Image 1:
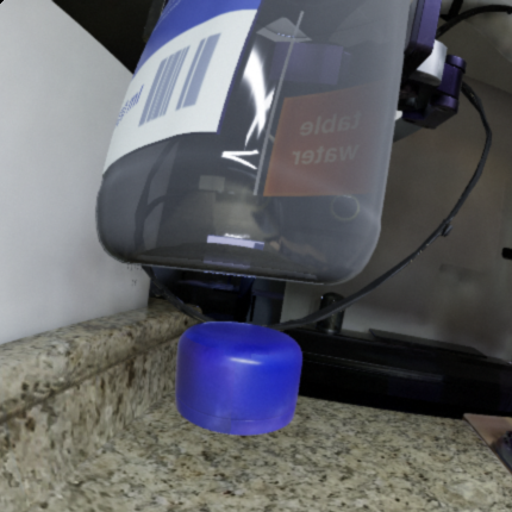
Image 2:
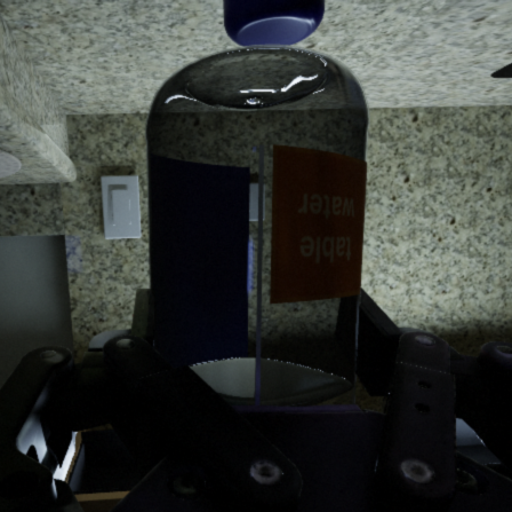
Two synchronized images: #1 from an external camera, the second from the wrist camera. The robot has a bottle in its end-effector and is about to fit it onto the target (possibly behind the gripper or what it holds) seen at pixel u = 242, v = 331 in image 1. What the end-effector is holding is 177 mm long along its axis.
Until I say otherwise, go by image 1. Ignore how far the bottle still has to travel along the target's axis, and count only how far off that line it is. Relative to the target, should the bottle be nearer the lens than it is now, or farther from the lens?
Nearer
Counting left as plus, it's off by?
6 mm
